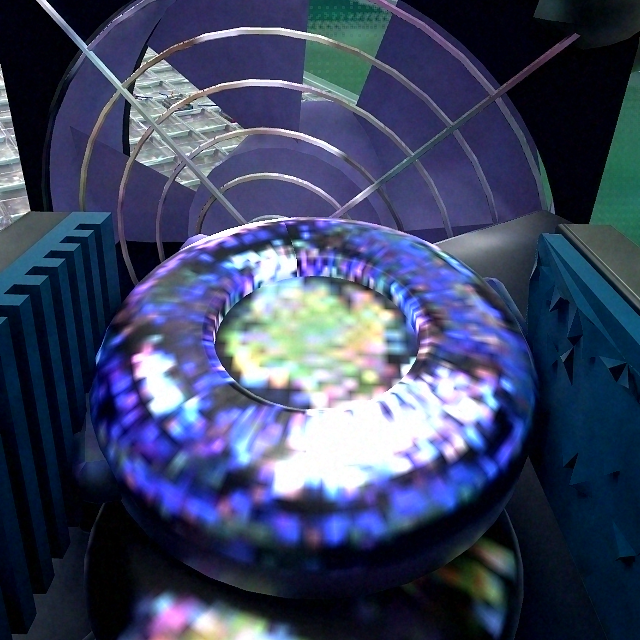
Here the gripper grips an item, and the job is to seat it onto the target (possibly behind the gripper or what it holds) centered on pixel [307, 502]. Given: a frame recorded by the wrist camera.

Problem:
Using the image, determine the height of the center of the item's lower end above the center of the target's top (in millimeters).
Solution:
5 mm
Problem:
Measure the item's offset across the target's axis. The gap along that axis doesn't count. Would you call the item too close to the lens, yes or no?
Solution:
No
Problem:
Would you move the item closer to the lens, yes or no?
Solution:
Yes
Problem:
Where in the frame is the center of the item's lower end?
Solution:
(314, 403)
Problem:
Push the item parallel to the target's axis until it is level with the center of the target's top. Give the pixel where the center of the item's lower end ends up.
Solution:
(313, 436)
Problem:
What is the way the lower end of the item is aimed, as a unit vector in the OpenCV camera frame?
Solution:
[-0.02, 0.71, 0.70]
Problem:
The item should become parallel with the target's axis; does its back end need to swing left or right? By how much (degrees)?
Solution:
right, 1°
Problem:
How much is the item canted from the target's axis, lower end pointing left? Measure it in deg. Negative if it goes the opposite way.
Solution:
-1
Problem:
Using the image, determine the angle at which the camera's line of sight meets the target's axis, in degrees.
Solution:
42°
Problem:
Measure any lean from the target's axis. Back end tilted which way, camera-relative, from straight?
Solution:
Toward the camera.
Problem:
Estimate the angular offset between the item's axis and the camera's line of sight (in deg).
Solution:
39°
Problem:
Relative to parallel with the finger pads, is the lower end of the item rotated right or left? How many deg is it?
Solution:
0°
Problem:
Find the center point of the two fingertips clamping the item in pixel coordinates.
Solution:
(317, 323)
